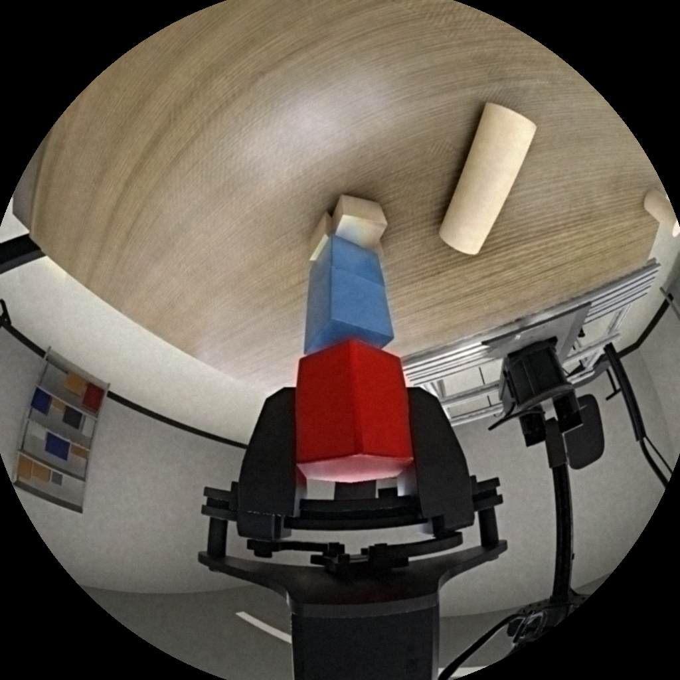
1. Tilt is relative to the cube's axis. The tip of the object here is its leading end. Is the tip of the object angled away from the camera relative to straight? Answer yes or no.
yes
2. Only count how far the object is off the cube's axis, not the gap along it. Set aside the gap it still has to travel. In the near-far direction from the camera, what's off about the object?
It's too far from the camera.
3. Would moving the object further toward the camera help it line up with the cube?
Yes
